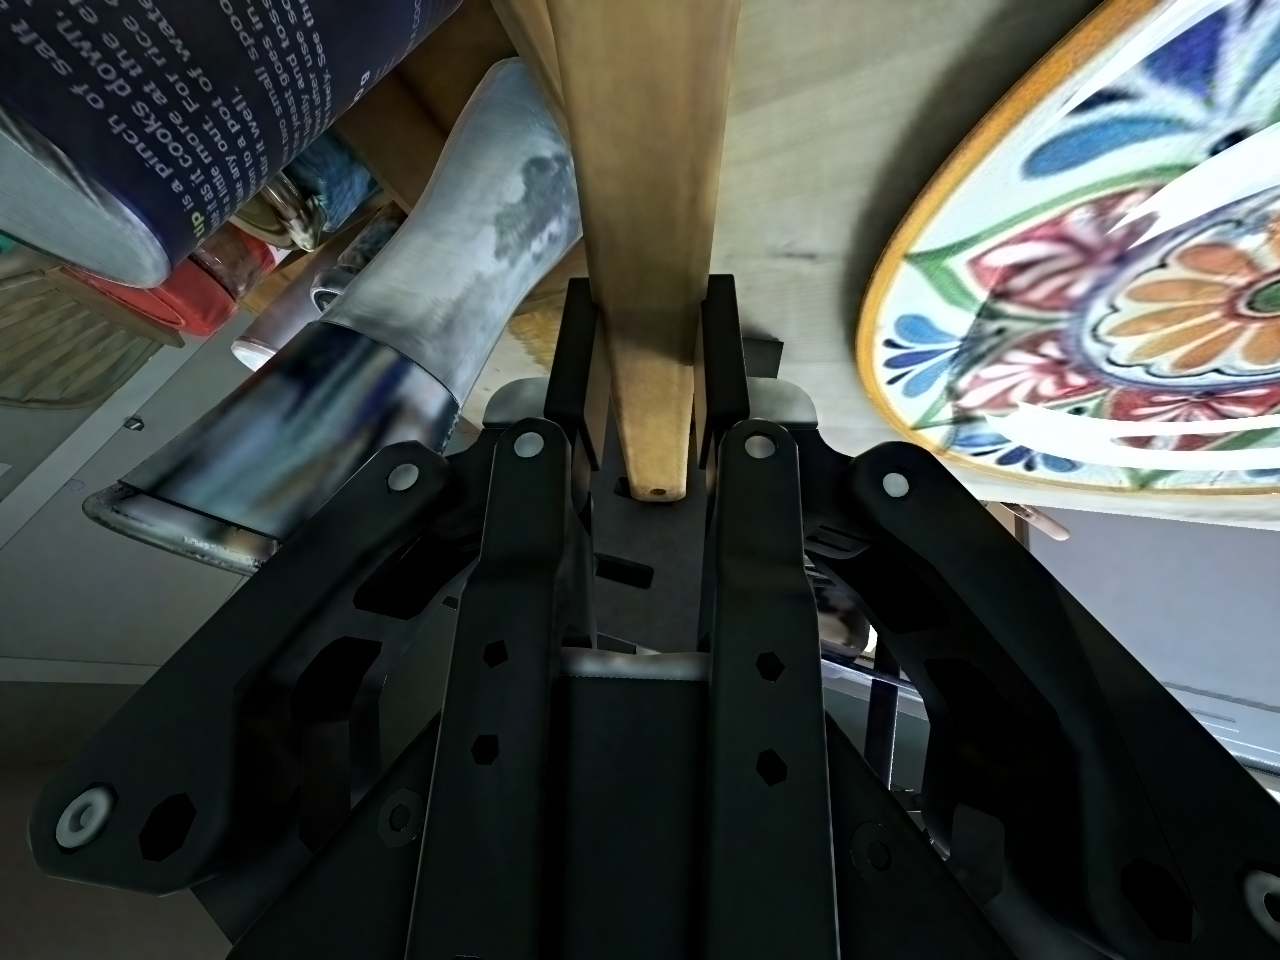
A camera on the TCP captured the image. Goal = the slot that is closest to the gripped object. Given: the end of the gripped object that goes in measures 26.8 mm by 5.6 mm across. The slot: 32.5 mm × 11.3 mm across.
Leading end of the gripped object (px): [658, 496]
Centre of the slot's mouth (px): [644, 491]
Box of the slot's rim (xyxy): [612, 475, 677, 507]
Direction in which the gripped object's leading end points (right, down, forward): [0.05, 0.37, 0.93]
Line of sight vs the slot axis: 24°
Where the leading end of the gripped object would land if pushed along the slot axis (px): [658, 498]
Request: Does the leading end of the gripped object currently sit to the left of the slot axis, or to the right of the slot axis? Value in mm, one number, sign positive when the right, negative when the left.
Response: 6
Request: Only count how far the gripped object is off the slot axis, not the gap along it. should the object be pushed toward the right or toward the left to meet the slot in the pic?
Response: toward the left
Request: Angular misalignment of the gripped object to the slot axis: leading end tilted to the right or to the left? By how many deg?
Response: Left, 4°
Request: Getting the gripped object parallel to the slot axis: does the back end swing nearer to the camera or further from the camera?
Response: Further
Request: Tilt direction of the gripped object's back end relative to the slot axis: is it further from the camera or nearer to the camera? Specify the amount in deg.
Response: Nearer, 5°
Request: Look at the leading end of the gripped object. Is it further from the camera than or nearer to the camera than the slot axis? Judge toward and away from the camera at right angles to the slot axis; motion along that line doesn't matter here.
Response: Nearer
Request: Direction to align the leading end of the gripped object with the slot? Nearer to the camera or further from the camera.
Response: Further
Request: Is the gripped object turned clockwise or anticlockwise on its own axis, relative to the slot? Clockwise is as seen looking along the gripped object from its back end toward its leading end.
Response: Anticlockwise
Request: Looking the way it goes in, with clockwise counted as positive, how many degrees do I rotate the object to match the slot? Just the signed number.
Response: +16
